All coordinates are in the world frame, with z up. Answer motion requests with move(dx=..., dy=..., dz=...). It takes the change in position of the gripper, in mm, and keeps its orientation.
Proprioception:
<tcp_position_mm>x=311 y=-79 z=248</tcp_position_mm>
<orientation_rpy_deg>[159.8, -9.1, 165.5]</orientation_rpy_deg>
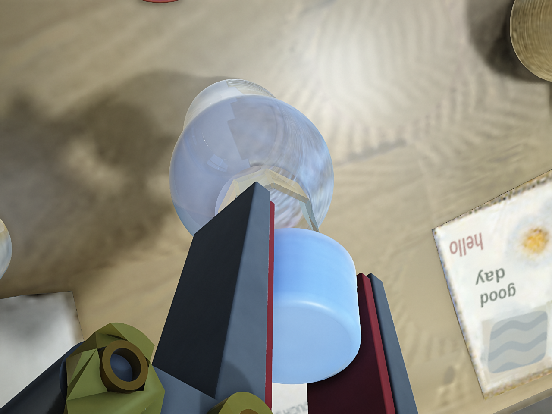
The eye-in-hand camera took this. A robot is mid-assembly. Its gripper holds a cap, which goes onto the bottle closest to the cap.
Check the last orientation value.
[159.8, -9.1, 165.5]
